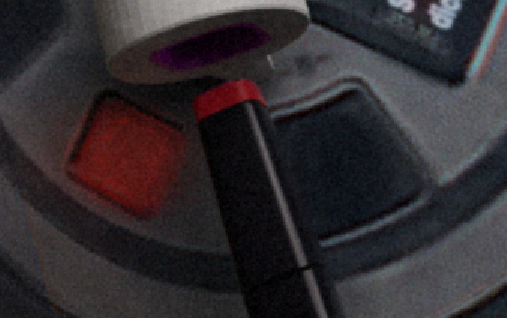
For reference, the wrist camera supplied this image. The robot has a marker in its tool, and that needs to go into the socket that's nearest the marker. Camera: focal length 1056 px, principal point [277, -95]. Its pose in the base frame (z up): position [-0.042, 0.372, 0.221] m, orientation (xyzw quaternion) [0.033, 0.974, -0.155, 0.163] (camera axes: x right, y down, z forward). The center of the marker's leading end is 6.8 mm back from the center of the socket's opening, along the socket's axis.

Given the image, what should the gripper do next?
Tilt the marker's back end 4° left and 5° farther from the camera, pivoting on its leading end. Shift the marker 9 mm closer to the camera. Then guide it straight in.
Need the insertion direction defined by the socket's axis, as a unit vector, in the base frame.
[0.26, -0.97, 0.00]
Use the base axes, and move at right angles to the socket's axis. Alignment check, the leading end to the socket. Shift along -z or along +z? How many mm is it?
8 mm +z
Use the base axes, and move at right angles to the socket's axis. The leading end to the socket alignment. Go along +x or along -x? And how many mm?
2 mm -x
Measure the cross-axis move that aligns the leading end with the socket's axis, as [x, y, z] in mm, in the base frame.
[-2.3, -0.6, 8.2]
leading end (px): [224, 92]
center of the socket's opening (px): [211, 48]
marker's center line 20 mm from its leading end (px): [257, 191]
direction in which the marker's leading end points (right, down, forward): [-0.32, -0.83, 0.45]
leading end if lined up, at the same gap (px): [220, 82]
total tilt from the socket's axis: 6°
